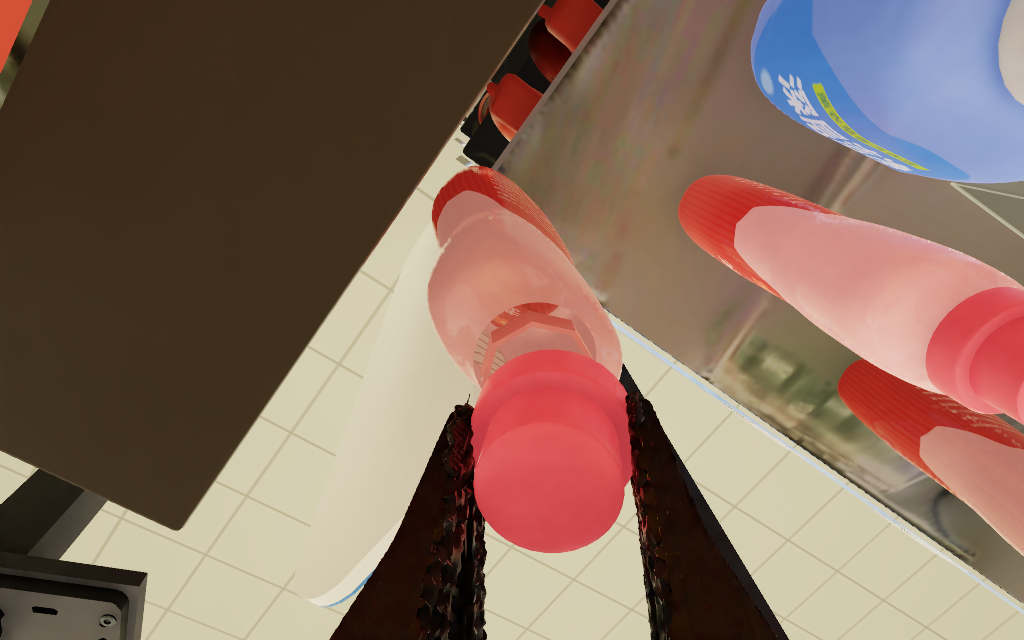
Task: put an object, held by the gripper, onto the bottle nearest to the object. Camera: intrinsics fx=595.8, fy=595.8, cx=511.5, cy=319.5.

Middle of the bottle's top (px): (539, 374)
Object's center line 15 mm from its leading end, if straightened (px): (564, 465)
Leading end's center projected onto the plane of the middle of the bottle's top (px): (538, 373)
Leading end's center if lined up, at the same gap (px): (553, 426)
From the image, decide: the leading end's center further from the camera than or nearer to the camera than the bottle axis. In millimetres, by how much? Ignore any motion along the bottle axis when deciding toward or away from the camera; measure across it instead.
0 mm
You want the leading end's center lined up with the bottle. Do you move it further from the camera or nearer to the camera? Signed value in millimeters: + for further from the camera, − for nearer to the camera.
0
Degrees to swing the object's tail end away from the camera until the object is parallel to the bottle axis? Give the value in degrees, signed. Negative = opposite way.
8.3
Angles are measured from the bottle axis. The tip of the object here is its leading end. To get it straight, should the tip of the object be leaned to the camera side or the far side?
Lean it 8.3° to the camera side.
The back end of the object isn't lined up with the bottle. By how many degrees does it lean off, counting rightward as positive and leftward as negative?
-9.1°
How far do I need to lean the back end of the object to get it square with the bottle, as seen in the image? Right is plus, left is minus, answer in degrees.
9.1°
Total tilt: 12.3 degrees
